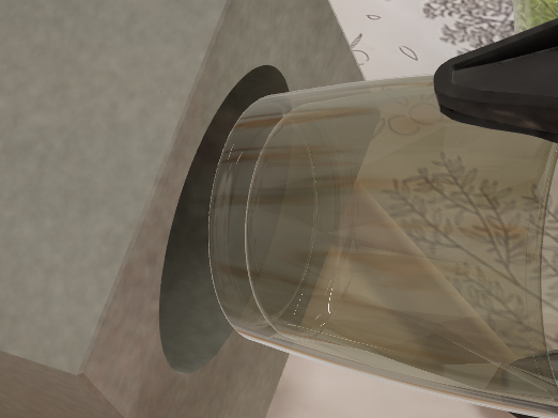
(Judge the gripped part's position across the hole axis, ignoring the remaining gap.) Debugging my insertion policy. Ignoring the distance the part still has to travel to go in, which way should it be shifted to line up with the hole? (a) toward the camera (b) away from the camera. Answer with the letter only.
a

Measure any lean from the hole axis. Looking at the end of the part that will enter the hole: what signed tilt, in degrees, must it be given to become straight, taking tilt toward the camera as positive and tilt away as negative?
9°

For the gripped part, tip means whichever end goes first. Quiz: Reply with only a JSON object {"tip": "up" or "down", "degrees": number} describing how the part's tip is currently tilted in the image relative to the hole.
{"tip": "down", "degrees": 11}

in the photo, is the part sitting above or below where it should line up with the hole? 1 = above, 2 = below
1

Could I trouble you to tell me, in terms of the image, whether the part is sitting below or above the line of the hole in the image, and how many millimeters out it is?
Above, 2.7 mm
